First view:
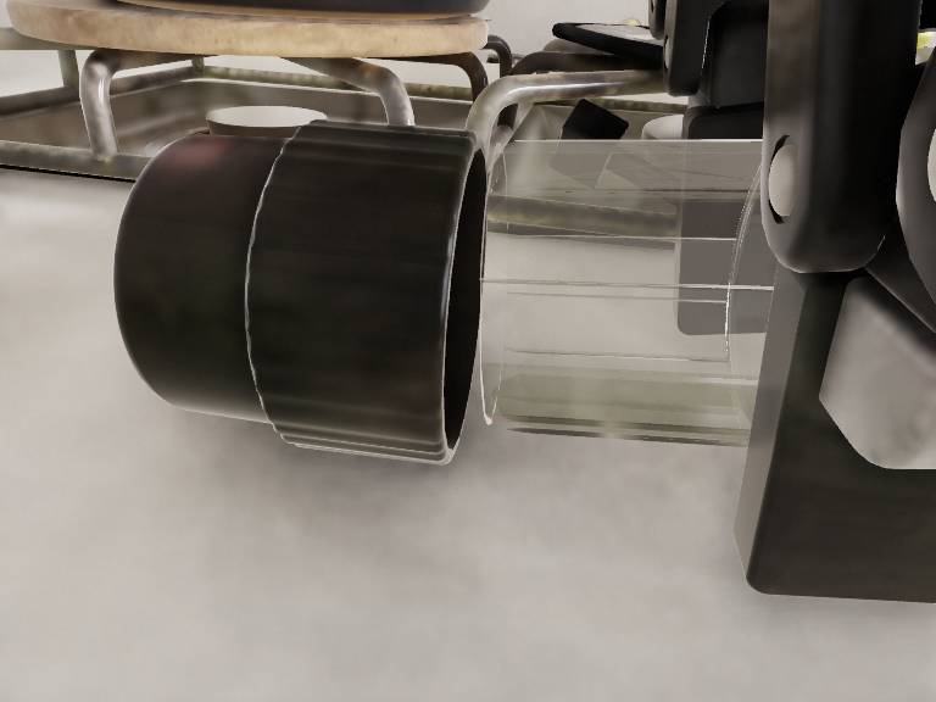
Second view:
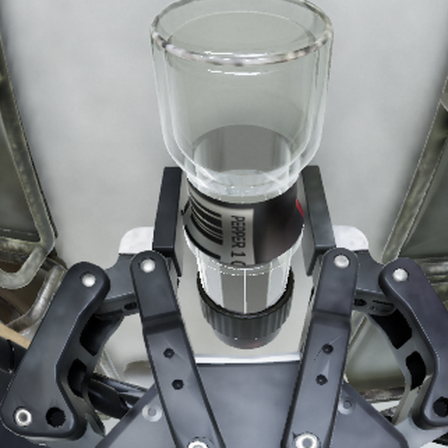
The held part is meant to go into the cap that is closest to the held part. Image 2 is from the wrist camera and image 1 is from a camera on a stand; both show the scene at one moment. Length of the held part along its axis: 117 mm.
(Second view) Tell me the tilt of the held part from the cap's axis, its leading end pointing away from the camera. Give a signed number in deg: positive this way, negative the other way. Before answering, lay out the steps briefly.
If it were straight, the held part would be seen about 36° from end-on
It's seen about 32° from end-on
Its rear end leans 36 - 32 = 4° nearer to the camera, so its leading end points further from the camera
Answer: 4
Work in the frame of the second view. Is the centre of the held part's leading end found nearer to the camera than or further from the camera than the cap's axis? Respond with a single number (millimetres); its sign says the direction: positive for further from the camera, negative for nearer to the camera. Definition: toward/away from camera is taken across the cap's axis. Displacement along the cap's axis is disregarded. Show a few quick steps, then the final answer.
The second view: leading end at [244, 277], cap at [245, 277]
The first view: leading end at [495, 287], cap at [468, 302]
Let g be the gap along the axis, d the offset away from the second view's camera, and s the offset to the right in the second view
s ≈ -0.4 mm
In the second view it looks 0.1 mm out along the axis: 0.58 g + 0.81 d = 0.1
In the first view it looks 3.4 mm out along the axis: 0.99 g + 0.05 d - 0.09 s = 3.4
Solving: g = 3.5 mm, d = -2.4 mm
Answer: -2.4
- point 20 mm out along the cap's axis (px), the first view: [619, 317]
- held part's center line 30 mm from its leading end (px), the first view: [734, 295]
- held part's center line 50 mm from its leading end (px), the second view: [243, 200]
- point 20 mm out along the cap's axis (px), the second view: [245, 249]
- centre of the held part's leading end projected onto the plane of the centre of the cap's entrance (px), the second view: [244, 281]
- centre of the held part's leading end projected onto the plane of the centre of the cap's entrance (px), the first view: [469, 285]
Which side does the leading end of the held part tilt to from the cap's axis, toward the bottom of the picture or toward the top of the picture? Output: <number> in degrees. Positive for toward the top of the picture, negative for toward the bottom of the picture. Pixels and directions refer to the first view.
-3
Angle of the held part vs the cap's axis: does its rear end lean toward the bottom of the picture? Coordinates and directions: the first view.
no
